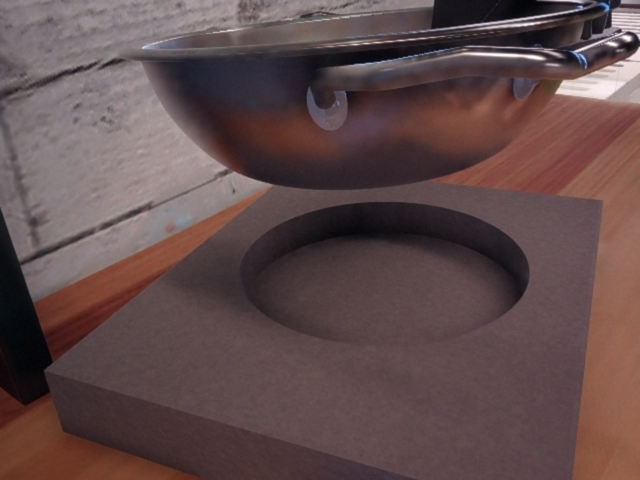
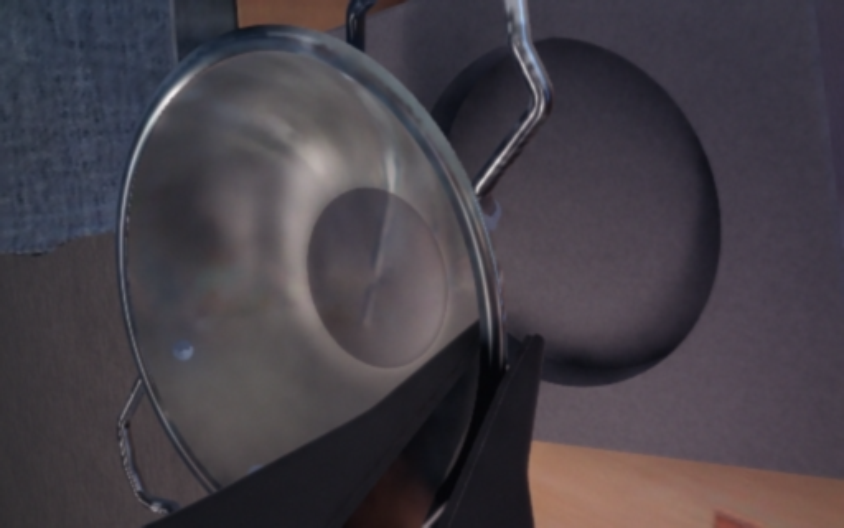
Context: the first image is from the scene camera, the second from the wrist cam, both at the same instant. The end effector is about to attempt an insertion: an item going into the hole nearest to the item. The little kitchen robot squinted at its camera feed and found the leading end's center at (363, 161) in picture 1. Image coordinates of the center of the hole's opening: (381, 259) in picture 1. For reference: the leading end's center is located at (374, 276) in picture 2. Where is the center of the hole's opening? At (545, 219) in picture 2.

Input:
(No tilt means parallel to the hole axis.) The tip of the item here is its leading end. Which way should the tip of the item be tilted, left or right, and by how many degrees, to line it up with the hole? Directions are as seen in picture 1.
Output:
Left, 2 degrees

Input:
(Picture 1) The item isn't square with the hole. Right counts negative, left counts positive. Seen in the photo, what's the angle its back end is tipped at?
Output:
2°

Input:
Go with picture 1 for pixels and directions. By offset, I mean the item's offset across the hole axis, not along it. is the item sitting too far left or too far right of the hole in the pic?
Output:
too far left

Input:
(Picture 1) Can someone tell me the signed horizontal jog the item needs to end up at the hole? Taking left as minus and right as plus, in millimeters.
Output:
+3.9 mm

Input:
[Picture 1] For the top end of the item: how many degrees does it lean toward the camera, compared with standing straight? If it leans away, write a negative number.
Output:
-6°

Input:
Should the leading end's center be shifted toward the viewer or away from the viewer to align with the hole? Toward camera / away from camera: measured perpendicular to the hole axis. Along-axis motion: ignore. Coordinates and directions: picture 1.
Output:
Away

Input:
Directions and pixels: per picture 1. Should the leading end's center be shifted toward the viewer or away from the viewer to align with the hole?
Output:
Away

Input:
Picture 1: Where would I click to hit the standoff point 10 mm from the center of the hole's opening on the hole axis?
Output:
(380, 227)

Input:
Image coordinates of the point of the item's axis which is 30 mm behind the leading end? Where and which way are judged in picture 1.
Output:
(355, 21)

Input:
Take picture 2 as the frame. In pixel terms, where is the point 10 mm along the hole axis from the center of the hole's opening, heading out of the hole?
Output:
(520, 229)

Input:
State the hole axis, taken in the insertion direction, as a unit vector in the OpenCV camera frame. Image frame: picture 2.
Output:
[0.65, -0.24, 0.72]

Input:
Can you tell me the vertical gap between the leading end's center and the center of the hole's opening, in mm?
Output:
36.5 mm

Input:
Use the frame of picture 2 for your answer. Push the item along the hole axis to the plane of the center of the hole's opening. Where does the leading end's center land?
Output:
(478, 238)

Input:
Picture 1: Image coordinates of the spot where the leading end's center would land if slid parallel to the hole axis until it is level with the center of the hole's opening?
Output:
(367, 297)
